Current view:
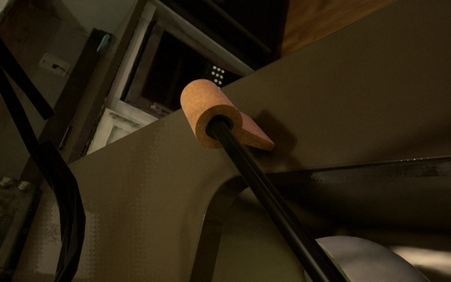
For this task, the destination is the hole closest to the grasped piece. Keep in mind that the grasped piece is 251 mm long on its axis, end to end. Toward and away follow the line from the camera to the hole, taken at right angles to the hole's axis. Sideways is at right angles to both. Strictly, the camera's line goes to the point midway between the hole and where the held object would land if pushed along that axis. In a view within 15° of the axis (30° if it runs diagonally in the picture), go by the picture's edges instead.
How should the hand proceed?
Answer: Swing the grasped piece's rear end 2 deg toward the viewer, pivoting on its leading end. Move the grasped piece 3.6 mm away from the viewer. Then guide it straight in.
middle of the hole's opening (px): (219, 127)
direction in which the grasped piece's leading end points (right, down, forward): [-0.36, -0.51, 0.78]
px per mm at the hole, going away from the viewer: 1.5
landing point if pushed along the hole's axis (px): (216, 123)
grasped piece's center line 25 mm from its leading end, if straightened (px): (233, 150)
